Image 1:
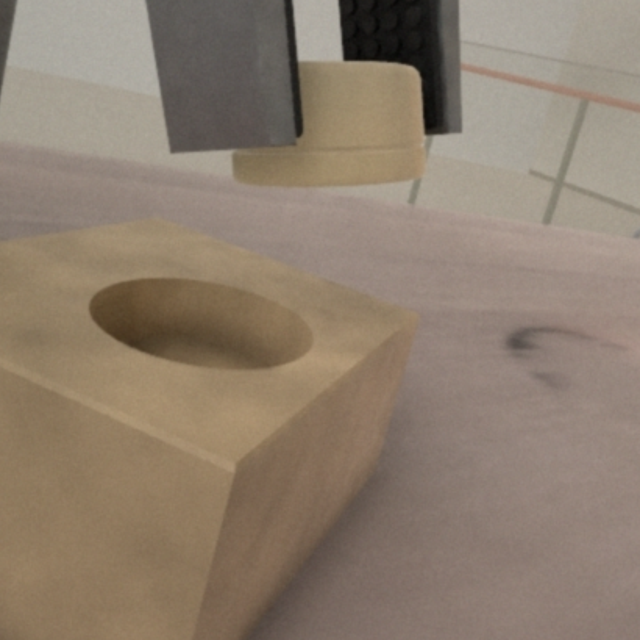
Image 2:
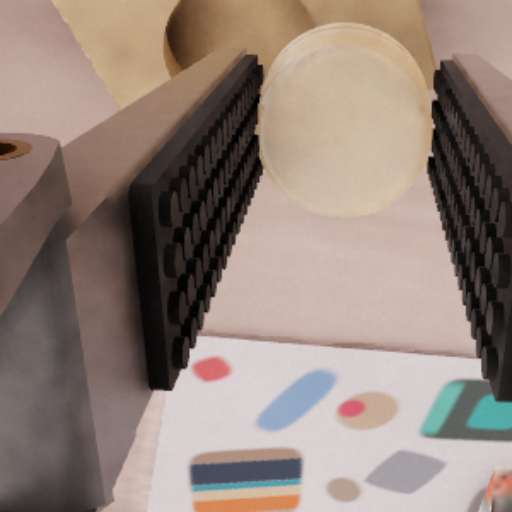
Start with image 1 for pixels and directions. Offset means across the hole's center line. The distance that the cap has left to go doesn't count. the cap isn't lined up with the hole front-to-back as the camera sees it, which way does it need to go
forward, toward the camera
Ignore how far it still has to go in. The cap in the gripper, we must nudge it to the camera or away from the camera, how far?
To the camera, 12.2 mm.
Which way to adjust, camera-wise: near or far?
Near.
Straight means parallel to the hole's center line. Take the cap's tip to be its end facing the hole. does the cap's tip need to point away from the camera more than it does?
yes
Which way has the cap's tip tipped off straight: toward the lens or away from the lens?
Toward the lens, by 4.7°.
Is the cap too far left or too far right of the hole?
right
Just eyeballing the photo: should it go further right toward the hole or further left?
It should go further left.
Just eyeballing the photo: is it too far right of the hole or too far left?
It's too far right.
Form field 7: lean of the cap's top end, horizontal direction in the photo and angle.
Left, 16.3°
